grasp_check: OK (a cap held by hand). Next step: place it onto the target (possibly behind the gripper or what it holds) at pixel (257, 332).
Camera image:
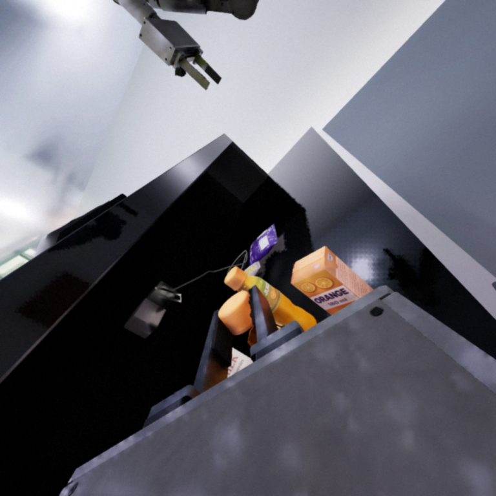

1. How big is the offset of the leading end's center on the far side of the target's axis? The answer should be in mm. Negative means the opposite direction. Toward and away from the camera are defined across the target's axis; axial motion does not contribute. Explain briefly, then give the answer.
Leading end at (246, 320), target at (257, 332)
Gap along the axis ≈ 13.3 mm
Pushed straight on, it lands at (258, 327)
Its miss has a component of 1.2 px farther from the camera
Scale that way ≈ 0.62 px/mm
Offset = 1.2 / 0.62 = 1.9 mm
So: 1.9
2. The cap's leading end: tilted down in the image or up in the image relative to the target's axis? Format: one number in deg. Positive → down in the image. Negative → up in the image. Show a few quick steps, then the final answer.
Leading end at (246, 320)
10 mm back along its center line: (239, 311)
If it were straight, that would be at (236, 313)
The difference has a component of 3.4 px up in the image
At about 1.28 px/mm, that's 3.4 / 1.28 = 2.7 mm
Its rear end leans asin(2.7 / 10) = 16° that way, so its leading end points down in the image
So: 16
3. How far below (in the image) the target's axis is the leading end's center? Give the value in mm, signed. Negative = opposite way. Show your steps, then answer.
Leading end at (246, 320), target at (257, 332)
Gap along the axis ≈ 13.3 mm
Pushed straight on, it lands at (258, 327)
Its miss has a component of 4.1 px up in the image
Scale that way ≈ 1.26 px/mm
Offset = 4.1 / 1.26 = 3.3 mm
So: -3.3
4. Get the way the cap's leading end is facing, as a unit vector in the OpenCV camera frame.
[0.60, 0.78, 0.19]
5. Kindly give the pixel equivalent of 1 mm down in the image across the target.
1.3
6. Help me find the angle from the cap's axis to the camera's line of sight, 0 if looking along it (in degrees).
66
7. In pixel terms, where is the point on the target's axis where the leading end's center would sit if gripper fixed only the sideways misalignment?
(245, 324)
